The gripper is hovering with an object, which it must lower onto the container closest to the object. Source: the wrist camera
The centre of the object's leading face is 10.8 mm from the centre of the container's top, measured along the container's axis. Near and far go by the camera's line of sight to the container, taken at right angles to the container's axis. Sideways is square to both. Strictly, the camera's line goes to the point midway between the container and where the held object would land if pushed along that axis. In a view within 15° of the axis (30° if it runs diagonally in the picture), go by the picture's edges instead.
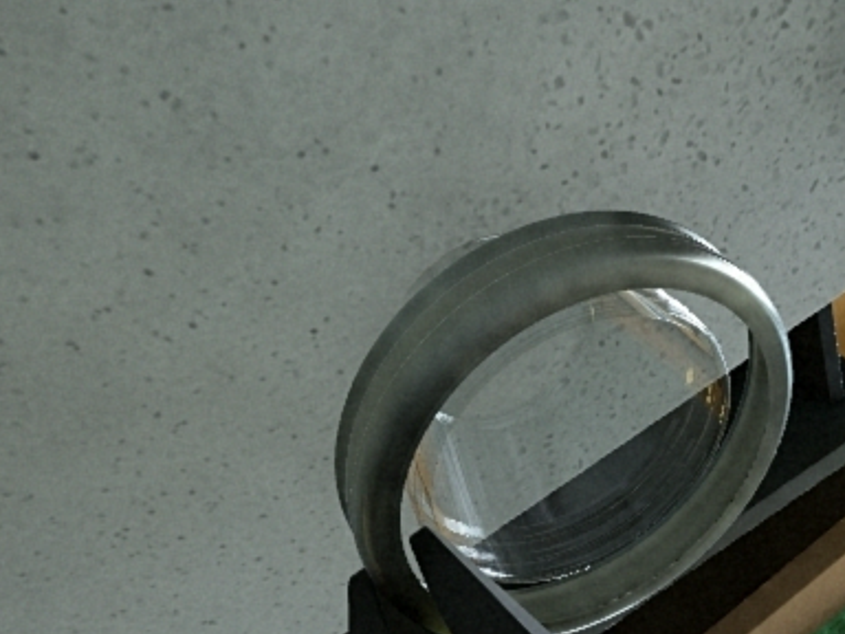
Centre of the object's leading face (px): (568, 428)
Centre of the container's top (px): (590, 460)
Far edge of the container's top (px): (646, 538)
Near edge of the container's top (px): (511, 351)
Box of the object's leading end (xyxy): [335, 209, 752, 594]
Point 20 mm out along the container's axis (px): (633, 520)
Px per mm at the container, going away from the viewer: 2.7
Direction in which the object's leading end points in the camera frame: [-0.40, -0.46, 0.79]
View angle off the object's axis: 45 degrees
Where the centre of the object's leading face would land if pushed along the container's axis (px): (546, 397)
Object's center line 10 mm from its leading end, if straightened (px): (591, 460)

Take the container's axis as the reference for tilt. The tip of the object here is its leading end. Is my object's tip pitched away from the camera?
Yes.

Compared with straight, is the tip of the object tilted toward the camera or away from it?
The tip is tilted 2° away from the camera.

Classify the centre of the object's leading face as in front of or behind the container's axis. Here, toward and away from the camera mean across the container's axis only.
In front
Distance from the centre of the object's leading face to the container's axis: 25.5 mm
